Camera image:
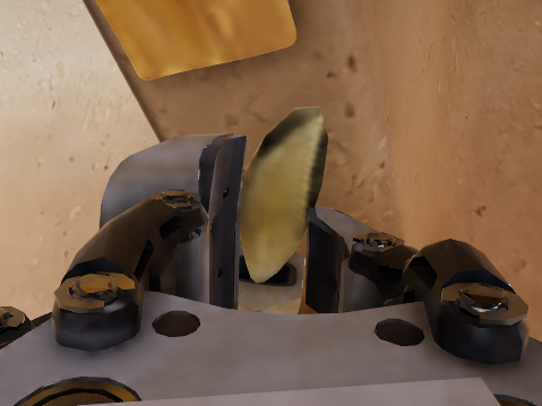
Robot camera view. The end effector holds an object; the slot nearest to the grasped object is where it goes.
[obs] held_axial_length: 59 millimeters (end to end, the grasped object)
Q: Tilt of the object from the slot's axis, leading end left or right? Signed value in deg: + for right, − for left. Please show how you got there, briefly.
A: Leading end at [257, 281]
50 mm back along its center line: [298, 140]
If it were straight, that would be at [277, 149]
The difference has a component of 19.3 px right
At about 4.56 px/mm, that's 19.3 / 4.56 = 4.2 mm
Its tail end leans asin(4.2 / 50) = 5° that way, so its leading end points left
Answer: -5

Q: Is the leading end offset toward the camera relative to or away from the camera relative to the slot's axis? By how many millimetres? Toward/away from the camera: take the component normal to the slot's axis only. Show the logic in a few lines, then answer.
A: Leading end at [257, 281], slot at [260, 270]
Gap along the axis ≈ 1.6 mm
Pushed straight in, it lands at [257, 284]
Its miss has a component of 14.8 px toward the camera
Scale that way ≈ 2.82 px/mm
Offset = 14.8 / 2.82 = 5.2 mm
Answer: toward, 5.2 mm

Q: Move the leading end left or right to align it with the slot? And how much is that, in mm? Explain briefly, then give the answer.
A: Leading end at [257, 281], slot at [260, 270]
Gap along the axis ≈ 1.6 mm
Pushed straight in, it lands at [257, 284]
Its miss has a component of 1.3 px left
Scale that way ≈ 3.46 px/mm
Offset = 1.3 / 3.46 = 0.4 mm
Answer: right, 0.4 mm

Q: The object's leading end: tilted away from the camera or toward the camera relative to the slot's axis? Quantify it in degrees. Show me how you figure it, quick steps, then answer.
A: If it were straight, the object would be seen about 35° from end-on
It's seen about 41° from end-on
Its tail end leans 41 - 35 = 6° away from the camera, so its leading end points toward the camera
Answer: toward, 6 deg

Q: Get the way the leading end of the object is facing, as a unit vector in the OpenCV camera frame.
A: [-0.16, 0.71, 0.69]

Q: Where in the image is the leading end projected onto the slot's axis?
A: [261, 267]
